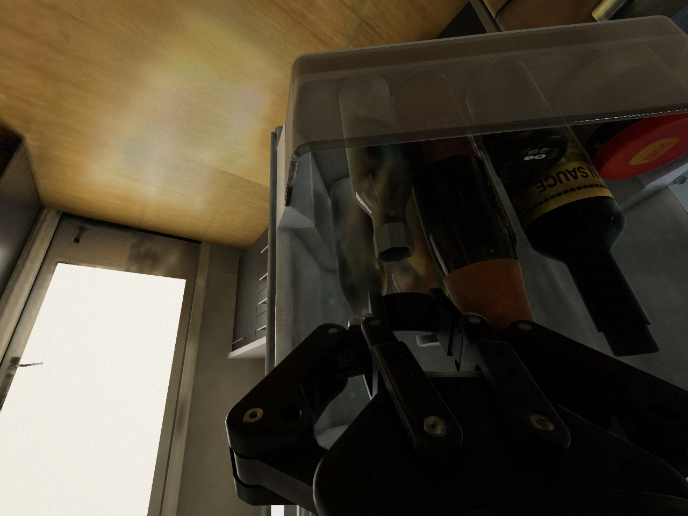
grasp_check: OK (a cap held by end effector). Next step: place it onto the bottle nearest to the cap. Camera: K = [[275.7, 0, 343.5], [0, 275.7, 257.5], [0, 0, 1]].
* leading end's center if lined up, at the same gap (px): [404, 299]
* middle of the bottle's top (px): [395, 254]
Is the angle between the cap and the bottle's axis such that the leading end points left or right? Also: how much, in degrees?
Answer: 9° right
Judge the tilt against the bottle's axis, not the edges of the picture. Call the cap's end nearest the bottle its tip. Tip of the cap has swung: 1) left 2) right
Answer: 2
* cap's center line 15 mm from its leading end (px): [408, 324]
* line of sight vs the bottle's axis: 66°
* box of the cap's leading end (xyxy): [380, 292, 434, 302]
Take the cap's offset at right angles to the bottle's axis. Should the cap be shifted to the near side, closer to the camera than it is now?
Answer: No
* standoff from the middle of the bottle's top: 30 mm
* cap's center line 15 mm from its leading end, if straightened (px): [412, 323]
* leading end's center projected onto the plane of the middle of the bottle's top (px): [397, 251]
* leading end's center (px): [407, 297]
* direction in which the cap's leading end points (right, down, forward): [0.03, -0.94, 0.34]
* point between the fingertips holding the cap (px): [403, 304]
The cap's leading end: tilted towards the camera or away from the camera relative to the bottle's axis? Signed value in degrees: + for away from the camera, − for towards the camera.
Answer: -3
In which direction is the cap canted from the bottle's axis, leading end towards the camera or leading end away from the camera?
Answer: towards
